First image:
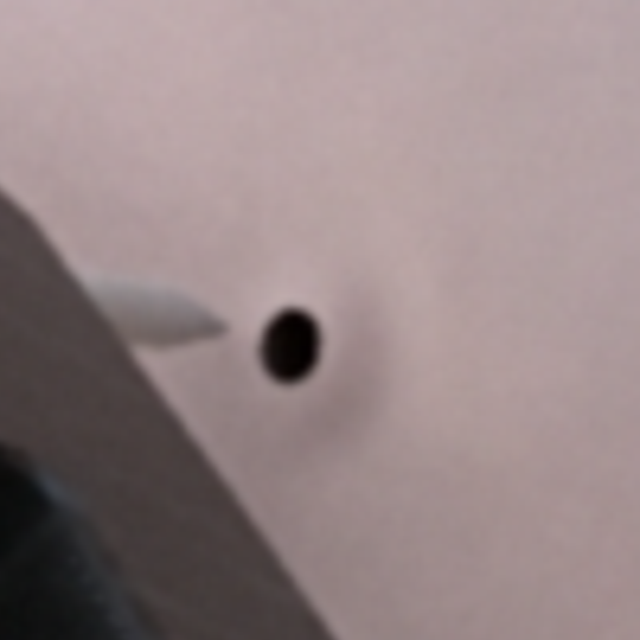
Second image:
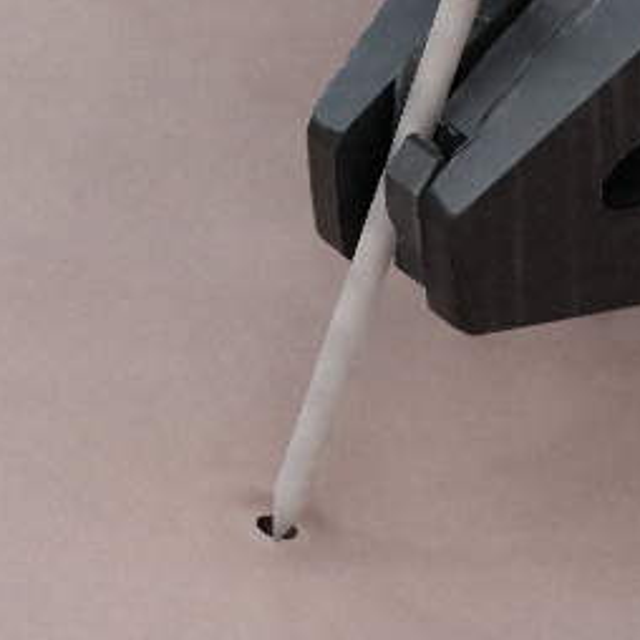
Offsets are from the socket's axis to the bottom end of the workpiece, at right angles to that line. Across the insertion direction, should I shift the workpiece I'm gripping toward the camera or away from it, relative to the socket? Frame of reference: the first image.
I should shift it toward the camera.

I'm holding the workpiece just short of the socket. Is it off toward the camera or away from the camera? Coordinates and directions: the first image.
It's off away from the camera.

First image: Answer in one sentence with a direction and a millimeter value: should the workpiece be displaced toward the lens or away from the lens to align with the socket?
It should be displaced 2 mm toward the lens.
